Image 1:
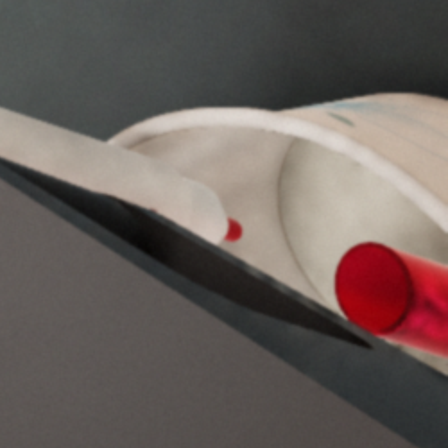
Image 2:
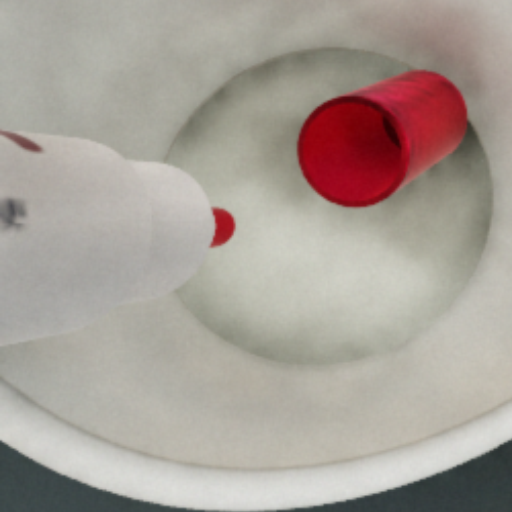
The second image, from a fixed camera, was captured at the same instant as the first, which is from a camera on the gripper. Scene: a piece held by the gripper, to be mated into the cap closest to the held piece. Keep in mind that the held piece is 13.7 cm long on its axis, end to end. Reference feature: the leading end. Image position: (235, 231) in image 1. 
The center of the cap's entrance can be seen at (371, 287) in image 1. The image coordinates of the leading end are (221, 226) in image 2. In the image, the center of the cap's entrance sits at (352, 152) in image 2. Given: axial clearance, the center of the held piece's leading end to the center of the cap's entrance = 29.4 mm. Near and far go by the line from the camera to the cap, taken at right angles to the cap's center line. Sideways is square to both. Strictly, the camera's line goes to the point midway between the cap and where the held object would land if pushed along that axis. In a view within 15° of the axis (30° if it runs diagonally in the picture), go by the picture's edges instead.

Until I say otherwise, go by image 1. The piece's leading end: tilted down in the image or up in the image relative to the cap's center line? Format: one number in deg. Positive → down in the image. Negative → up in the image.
-0.9

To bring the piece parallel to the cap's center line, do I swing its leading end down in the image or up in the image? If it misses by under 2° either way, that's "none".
none

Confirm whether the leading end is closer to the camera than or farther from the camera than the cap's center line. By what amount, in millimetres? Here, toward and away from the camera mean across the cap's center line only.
Farther, 1.7 mm

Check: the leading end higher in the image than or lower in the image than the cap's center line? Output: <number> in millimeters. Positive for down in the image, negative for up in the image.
-1.9

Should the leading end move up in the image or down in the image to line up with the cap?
Down

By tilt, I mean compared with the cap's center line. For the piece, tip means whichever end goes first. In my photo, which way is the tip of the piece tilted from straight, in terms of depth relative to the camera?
Away from the camera
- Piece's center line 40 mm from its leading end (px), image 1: (87, 186)
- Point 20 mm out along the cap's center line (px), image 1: (283, 258)
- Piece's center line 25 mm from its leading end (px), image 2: (48, 234)
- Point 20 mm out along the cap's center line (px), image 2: (283, 188)
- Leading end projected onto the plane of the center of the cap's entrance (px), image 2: (338, 164)
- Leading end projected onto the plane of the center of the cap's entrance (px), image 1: (364, 273)

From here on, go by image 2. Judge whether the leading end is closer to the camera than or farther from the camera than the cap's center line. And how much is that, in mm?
Farther, 2.5 mm

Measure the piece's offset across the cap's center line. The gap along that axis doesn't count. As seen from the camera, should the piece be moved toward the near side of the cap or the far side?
near
